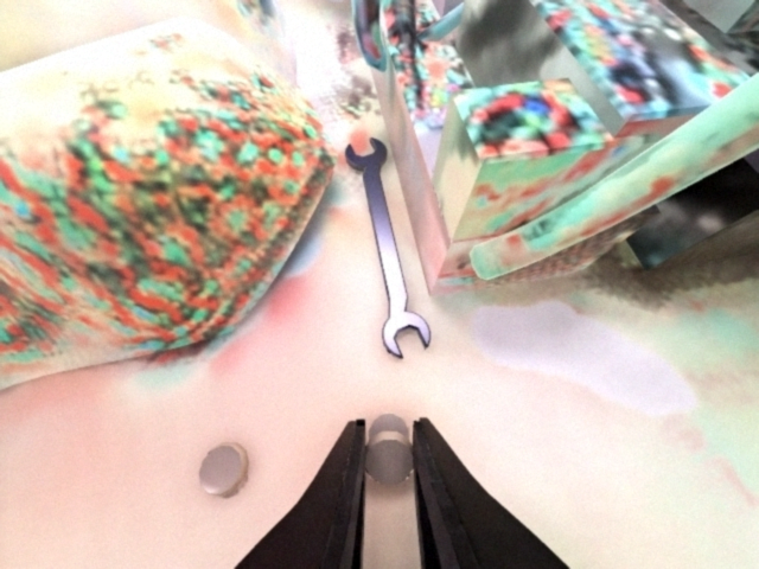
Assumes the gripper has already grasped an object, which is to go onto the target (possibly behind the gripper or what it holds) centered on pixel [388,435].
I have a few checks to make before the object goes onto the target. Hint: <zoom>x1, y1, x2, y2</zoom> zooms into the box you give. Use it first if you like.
<zoom>320, 390, 450, 520</zoom>
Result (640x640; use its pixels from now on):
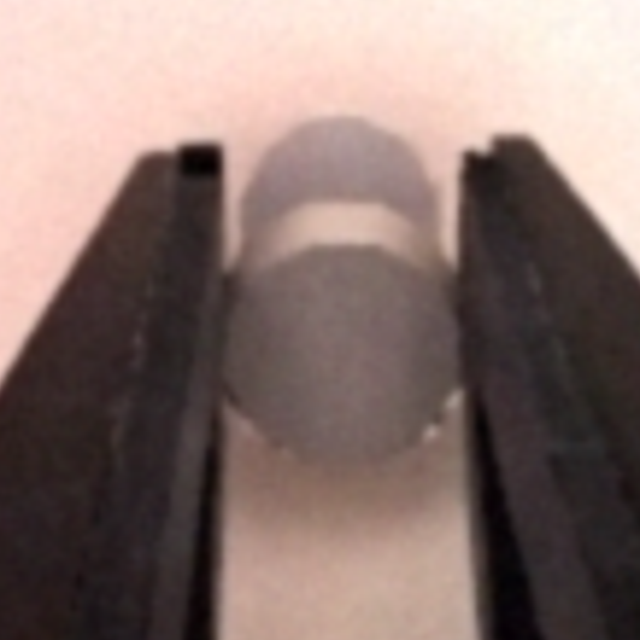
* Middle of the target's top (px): [340, 225]
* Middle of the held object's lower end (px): [340, 306]
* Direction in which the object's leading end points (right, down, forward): [0.00, -0.07, 1.00]
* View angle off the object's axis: 34°
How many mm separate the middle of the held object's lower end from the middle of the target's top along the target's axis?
Can't tell exactly from nearly end-on: roughly 1 to 13 mm. A look from the side would help.
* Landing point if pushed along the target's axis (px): [337, 291]
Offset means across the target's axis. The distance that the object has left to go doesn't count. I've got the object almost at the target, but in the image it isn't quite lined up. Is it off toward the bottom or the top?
bottom
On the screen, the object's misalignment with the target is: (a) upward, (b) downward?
(b) downward
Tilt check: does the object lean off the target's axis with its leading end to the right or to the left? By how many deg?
0°
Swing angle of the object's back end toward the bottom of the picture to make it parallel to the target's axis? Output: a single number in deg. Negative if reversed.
-29
